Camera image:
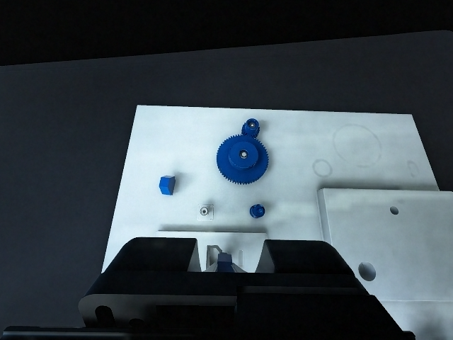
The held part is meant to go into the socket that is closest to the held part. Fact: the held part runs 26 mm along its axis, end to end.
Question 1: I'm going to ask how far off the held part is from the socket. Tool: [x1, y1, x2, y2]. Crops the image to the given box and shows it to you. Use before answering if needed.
[170, 210, 270, 310]
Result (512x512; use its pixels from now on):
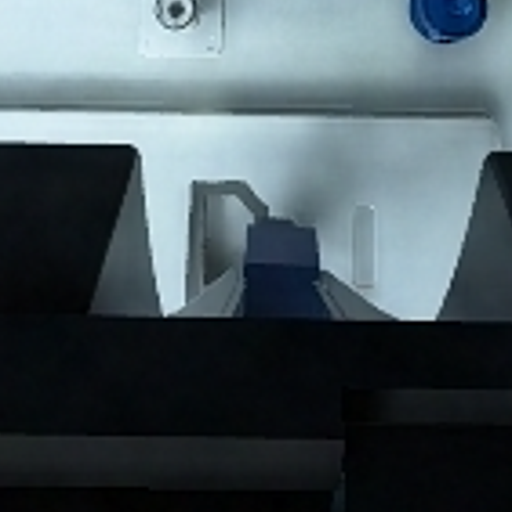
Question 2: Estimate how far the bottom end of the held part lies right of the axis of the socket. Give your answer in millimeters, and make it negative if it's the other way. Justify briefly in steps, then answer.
Leading end at (277, 264), socket at (226, 246)
Gap along the axis ≈ 8.5 mm
Pushed straight in, it lands at (277, 255)
Its miss has a component of 51.2 px right
Scale that way ≈ 5.15 px/mm
Offset = 51.2 / 5.15 = 9.9 mm
So: 9.9
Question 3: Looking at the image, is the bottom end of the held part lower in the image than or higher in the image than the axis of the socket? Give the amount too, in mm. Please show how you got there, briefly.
Leading end at (277, 264), socket at (226, 246)
Gap along the axis ≈ 8.5 mm
Pushed straight in, it lands at (277, 255)
Its miss has a component of 9.0 px down in the image
Scale that way ≈ 5.68 px/mm
Offset = 9.0 / 5.68 = 1.6 mm
So: Lower, 1.6 mm
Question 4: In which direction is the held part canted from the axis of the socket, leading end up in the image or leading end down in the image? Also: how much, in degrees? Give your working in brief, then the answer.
Leading end at (277, 264)
10 mm back along its center line: (278, 288)
If it were straight, that would be at (278, 277)
The difference has a component of 11.5 px down in the image
At about 6.43 px/mm, that's 11.5 / 6.43 = 1.8 mm
Its tail end leans asin(1.8 / 10) = 10° that way, so its leading end points up in the image
So: Up, 10°
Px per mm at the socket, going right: 5.1
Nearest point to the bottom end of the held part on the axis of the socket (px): (224, 255)
